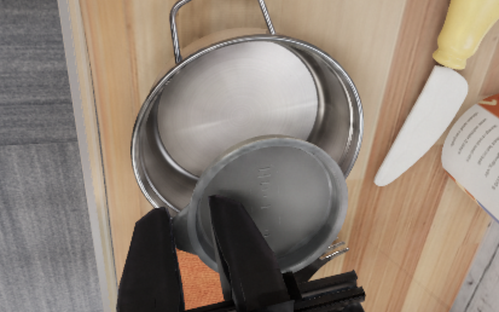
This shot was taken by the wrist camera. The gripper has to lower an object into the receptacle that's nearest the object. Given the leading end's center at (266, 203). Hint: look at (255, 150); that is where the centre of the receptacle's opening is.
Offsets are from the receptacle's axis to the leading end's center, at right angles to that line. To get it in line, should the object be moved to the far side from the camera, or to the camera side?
To the camera side, 16 mm.
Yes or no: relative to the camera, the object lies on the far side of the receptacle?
Yes
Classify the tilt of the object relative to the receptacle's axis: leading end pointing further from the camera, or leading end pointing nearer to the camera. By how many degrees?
7.4° further
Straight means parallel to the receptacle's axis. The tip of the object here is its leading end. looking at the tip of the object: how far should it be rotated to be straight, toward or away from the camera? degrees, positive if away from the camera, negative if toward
-7.4°
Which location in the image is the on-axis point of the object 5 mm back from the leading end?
(269, 210)
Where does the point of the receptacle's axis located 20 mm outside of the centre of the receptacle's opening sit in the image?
(267, 179)
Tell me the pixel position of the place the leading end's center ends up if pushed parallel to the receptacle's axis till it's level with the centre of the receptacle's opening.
(258, 182)
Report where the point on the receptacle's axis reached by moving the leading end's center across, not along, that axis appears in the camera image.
(264, 170)
